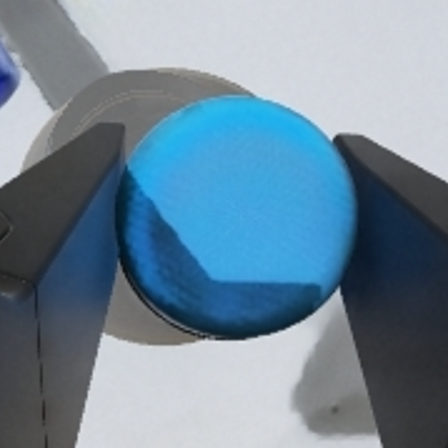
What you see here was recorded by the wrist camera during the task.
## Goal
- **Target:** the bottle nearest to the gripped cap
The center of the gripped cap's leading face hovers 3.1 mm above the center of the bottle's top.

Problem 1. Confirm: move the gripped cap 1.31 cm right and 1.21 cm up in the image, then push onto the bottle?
No. That move goes the wrong way. Swing the gripped cap's tail end 4° left and 3° down in the image, pivoting on its bottom. Move the gripped cap 1.31 cm left and 1.21 cm up in the image. Then slide it straight on.

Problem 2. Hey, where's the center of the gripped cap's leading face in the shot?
(226, 230)

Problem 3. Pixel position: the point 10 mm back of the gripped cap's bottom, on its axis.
(236, 219)

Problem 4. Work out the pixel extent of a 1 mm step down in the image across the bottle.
6.5

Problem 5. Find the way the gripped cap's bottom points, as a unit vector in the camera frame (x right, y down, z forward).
[-0.05, 0.34, 0.94]

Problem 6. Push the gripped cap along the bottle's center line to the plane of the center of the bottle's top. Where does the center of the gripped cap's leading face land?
(225, 231)

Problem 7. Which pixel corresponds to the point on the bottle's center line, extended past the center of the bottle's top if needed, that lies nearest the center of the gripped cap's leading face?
(135, 147)

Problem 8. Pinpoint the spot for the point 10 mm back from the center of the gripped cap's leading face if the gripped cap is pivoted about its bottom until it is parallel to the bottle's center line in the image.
(230, 224)
